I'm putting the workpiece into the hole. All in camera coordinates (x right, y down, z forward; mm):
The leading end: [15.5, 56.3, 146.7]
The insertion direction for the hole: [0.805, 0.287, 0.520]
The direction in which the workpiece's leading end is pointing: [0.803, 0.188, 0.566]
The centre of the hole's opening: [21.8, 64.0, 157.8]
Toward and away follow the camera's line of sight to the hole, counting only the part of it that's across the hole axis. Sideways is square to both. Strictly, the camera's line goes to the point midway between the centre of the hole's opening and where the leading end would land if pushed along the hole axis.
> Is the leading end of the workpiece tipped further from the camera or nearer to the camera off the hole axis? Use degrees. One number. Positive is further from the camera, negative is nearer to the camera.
+1

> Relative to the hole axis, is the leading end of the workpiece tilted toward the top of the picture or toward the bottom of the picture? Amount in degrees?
up, 6°

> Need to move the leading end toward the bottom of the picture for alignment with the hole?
yes

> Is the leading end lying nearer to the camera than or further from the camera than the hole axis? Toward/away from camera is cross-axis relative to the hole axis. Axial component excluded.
nearer
